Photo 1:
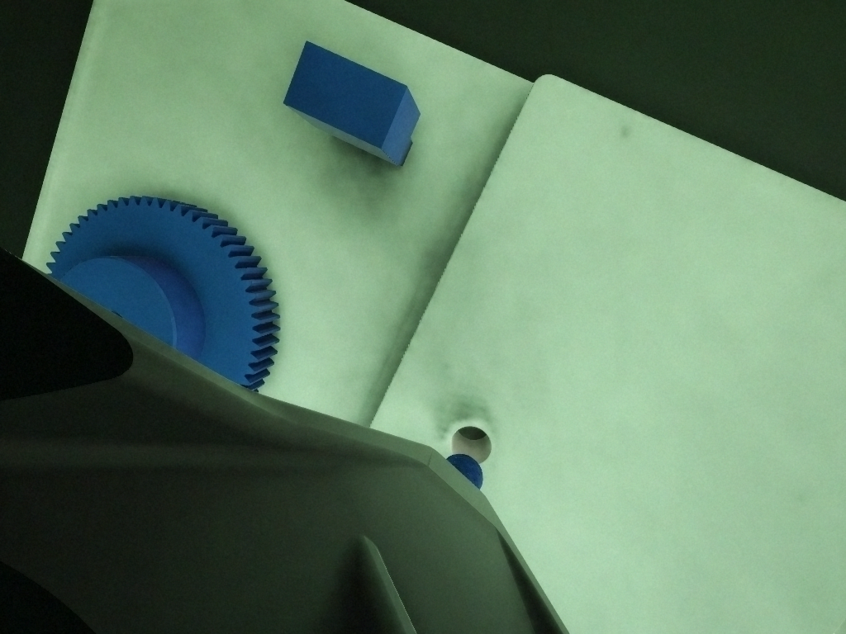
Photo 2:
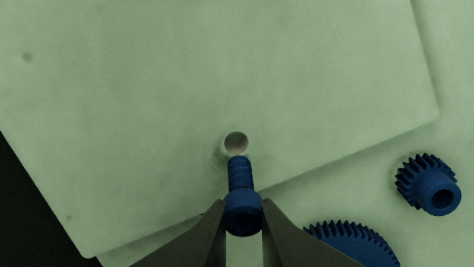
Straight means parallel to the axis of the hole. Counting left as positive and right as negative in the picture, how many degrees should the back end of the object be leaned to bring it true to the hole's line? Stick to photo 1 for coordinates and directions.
-8°
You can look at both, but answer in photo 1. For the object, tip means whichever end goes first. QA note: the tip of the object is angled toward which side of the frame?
Right
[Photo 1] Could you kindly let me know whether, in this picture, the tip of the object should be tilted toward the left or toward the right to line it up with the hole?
The tip should be tilted toward the left.
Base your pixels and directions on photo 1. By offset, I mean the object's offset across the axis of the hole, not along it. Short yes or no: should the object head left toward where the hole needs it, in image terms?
No
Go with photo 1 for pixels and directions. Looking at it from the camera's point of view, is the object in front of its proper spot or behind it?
front
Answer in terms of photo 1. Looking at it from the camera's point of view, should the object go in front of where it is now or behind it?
behind
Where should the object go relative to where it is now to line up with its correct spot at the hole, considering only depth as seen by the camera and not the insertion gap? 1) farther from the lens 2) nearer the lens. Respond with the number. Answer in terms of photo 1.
1
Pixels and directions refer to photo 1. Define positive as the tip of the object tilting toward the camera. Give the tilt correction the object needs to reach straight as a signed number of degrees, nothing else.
9
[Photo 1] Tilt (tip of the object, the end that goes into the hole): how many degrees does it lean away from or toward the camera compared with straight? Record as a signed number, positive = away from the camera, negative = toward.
9°
